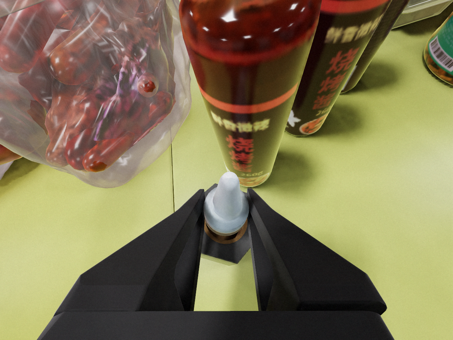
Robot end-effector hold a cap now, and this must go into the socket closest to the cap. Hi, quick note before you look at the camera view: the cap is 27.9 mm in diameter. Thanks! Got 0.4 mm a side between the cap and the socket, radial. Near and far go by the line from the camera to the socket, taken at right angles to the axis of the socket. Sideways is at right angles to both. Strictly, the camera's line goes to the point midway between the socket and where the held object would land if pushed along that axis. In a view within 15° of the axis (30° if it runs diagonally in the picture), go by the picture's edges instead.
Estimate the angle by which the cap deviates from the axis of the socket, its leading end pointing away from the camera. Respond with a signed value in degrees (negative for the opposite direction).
+6
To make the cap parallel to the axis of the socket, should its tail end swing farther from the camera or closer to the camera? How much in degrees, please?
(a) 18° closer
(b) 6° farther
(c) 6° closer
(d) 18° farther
b
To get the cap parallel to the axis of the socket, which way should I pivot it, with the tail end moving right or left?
Right
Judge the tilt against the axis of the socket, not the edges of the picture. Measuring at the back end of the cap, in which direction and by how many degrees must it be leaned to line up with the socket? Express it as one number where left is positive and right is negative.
-5°
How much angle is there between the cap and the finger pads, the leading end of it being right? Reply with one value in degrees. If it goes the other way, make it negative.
-3
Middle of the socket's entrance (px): (225, 219)
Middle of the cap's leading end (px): (225, 214)
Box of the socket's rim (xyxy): [205, 200, 244, 240]
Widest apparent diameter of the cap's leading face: 41 px
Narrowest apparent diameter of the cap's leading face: 41 px
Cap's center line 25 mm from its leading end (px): (226, 203)
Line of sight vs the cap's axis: 14°
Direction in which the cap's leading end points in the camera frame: [-0.04, 0.46, 0.89]
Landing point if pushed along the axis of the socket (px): (222, 218)
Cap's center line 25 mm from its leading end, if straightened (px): (232, 201)
